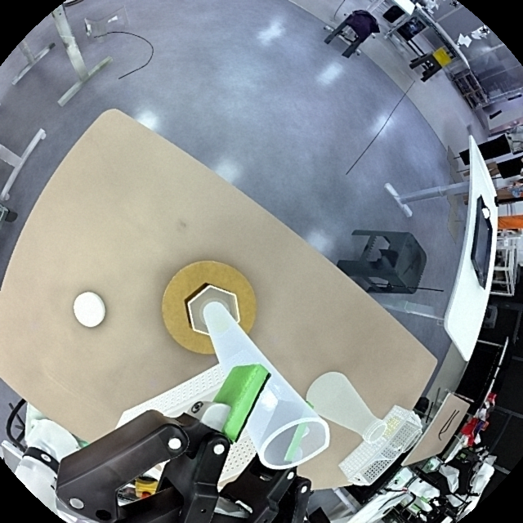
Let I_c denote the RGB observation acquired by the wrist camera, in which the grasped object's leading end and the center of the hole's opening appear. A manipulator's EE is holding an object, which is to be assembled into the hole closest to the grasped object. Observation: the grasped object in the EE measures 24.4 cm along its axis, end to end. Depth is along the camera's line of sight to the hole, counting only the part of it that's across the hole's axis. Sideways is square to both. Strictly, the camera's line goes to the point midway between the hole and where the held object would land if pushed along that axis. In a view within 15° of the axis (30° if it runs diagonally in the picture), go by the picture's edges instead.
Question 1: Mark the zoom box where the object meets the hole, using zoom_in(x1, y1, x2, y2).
zoom_in(100, 250, 340, 490)
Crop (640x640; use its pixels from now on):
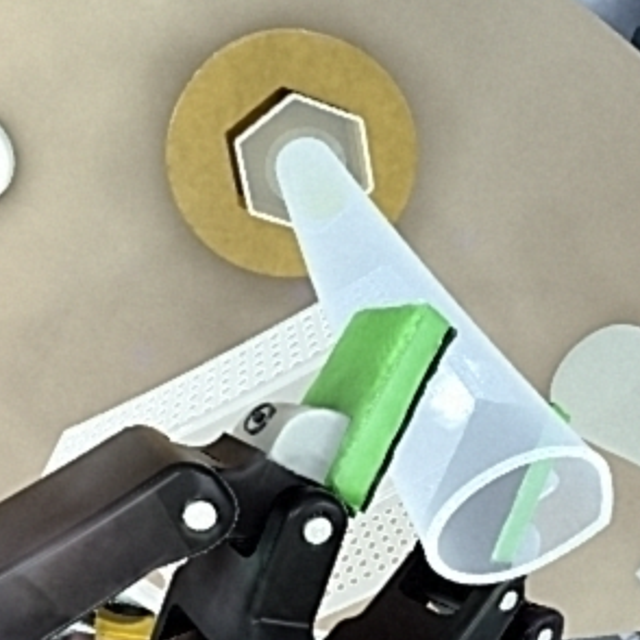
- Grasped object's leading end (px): (304, 165)
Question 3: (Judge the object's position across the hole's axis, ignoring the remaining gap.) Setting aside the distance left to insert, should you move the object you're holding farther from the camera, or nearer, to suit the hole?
Nearer
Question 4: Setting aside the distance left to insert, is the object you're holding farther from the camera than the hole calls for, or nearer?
Farther
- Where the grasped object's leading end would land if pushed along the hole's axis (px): (303, 162)
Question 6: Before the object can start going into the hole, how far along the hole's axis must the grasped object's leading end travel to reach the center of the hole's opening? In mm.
Unclear when looking along the axis: roughly 0 to 9 mm. A side view would settle it.
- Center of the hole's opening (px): (294, 159)
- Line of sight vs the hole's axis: 15°
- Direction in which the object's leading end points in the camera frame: [-0.33, -0.03, 0.94]
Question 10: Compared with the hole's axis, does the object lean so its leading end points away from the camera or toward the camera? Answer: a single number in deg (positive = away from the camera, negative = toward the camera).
-1
